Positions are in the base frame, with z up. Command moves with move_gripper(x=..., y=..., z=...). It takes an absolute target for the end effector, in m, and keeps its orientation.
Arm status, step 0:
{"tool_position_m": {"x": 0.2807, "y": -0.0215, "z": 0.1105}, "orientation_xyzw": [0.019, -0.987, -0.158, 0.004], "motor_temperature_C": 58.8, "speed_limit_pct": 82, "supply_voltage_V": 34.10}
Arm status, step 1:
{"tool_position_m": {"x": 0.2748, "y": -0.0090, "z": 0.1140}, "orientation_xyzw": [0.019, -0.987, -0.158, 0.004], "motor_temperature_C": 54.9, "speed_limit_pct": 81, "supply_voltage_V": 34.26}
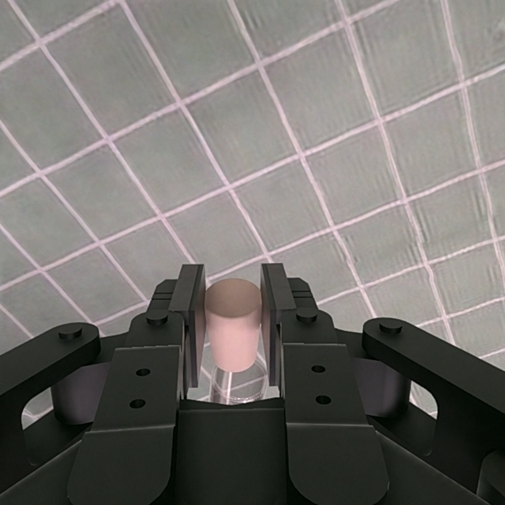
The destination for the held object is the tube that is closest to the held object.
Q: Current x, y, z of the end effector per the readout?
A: {"x": 0.2748, "y": -0.0090, "z": 0.1140}

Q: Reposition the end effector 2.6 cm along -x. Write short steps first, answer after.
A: Now at {"x": 0.2748, "y": -0.0090, "z": 0.1140}
Move by {"x": -0.0260, "y": 0.0000, "z": 0.0000}
x: 0.2748 - 0.0260 = 0.2488
y: -0.0090 + 0.0000 = -0.0090
z: 0.1140 + 0.0000 = 0.1140
=> move_gripper(x=0.2488, y=-0.0090, z=0.1140)

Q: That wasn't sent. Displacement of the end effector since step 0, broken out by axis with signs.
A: {"x": -0.0059, "y": 0.0125, "z": 0.0035}
